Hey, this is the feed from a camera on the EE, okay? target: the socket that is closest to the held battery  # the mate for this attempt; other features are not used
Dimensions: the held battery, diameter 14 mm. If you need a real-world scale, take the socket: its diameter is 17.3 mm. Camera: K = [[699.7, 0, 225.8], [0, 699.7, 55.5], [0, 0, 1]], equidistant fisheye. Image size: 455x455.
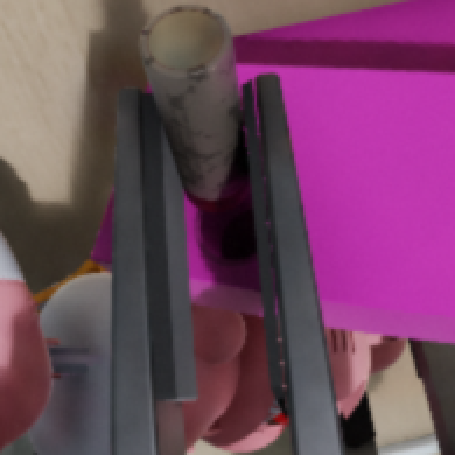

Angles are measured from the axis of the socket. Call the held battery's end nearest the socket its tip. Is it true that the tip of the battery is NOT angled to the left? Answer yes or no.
no
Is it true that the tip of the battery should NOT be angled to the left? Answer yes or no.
yes
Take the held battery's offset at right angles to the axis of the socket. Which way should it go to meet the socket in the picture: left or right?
Right
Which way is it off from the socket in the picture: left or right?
Left
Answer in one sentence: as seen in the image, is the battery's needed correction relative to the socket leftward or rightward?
Its needed correction is rightward.
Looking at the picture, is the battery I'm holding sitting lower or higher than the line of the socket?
higher
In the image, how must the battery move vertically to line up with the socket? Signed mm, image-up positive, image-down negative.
-4.6 mm
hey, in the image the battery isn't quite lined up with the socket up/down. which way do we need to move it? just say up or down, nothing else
down
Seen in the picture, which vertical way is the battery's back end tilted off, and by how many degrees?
Up, 2°
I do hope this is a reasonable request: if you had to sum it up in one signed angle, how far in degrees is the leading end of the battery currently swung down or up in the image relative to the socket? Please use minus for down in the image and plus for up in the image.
-2°
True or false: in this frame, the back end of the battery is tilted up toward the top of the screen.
True
